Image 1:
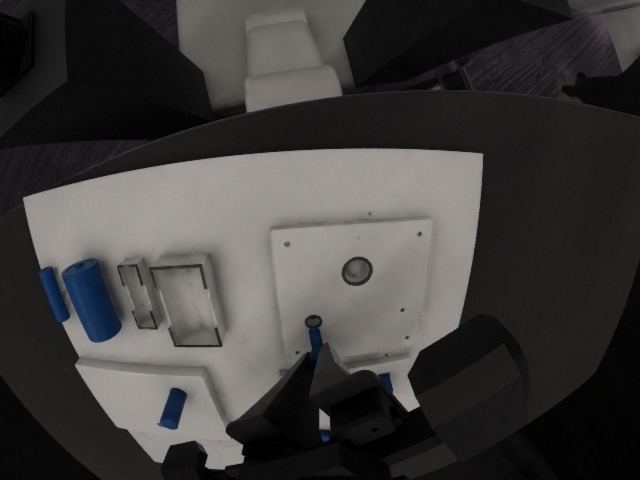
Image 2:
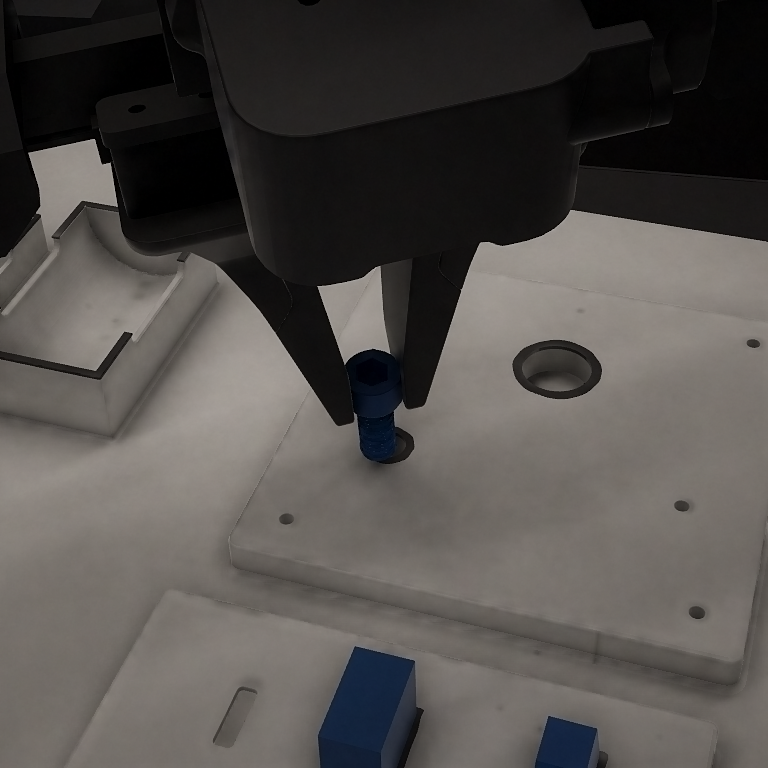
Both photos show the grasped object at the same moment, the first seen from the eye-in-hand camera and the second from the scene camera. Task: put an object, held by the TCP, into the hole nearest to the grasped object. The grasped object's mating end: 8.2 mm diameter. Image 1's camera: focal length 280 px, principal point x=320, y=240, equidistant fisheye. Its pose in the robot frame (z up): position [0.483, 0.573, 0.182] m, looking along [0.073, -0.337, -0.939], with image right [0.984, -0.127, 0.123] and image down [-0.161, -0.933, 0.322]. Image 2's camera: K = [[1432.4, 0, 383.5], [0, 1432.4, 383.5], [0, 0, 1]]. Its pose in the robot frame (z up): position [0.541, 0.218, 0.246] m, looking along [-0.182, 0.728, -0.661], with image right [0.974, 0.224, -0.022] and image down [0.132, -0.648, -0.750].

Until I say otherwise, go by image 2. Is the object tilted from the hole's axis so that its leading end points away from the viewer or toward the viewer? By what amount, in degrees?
12° away
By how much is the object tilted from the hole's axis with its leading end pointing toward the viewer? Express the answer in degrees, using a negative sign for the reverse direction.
-12
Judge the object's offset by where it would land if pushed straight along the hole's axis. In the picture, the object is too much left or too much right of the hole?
Too much left
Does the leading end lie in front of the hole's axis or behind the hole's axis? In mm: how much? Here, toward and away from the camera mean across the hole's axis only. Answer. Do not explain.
5 mm in front
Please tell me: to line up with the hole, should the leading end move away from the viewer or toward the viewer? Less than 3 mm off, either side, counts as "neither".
Away
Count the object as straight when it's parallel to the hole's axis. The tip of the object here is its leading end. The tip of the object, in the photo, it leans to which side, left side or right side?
right
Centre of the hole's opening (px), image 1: x=313, y=321
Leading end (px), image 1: x=314, y=330
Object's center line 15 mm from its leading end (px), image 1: x=317, y=346
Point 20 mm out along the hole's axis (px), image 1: x=316, y=339
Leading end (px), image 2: x=378, y=447
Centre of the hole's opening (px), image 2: x=386, y=444
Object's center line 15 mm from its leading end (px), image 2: x=375, y=409
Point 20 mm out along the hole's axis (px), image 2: x=385, y=379
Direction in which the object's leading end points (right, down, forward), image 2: [0.05, 0.60, 0.80]
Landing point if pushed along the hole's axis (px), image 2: x=379, y=459
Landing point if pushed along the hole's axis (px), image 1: x=313, y=327
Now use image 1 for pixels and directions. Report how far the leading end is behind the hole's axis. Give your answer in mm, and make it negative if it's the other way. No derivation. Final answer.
5
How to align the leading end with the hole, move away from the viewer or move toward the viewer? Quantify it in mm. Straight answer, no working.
5 mm toward
